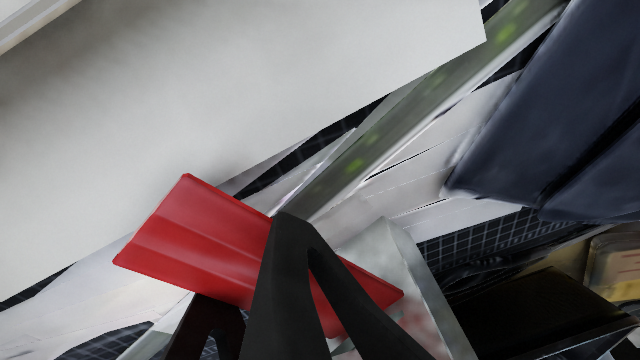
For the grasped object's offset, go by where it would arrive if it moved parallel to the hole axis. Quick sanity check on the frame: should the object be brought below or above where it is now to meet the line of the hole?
Below
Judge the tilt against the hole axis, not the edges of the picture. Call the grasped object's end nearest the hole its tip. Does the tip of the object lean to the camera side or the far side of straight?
It leans to the camera side, by 5°.
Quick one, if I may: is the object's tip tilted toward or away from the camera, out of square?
Toward
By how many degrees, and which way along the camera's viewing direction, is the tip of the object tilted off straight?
5° toward the camera
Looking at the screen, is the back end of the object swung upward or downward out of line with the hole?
upward
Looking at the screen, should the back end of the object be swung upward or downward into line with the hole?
downward
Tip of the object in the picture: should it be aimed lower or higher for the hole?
higher
